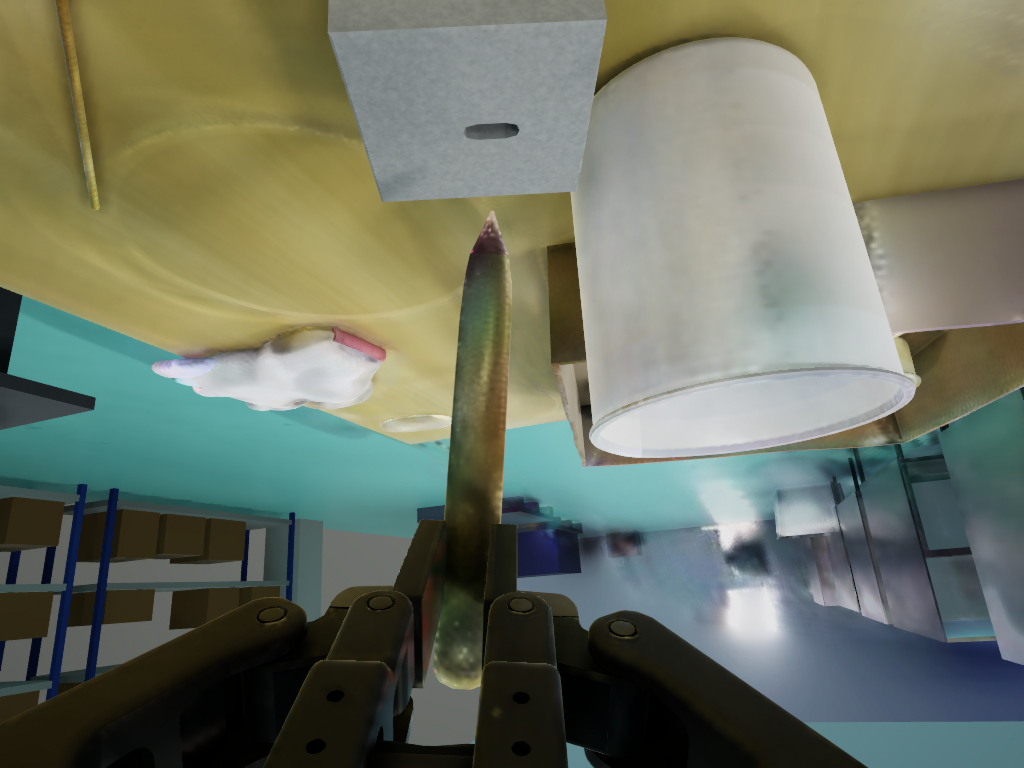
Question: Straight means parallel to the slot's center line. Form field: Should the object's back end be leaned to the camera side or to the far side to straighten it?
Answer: The back end should be leaned 3° to the camera side.
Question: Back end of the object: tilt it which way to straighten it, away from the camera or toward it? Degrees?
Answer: Toward the camera, 3°
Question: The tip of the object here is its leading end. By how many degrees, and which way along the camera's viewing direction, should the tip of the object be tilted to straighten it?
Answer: 3° away from the camera
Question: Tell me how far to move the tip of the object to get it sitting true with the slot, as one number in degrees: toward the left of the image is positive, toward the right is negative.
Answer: 7°
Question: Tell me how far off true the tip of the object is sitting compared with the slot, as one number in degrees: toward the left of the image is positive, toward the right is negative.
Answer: -7°
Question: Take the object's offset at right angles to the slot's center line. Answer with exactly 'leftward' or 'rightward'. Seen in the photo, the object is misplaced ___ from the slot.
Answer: leftward
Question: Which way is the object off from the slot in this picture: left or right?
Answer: left
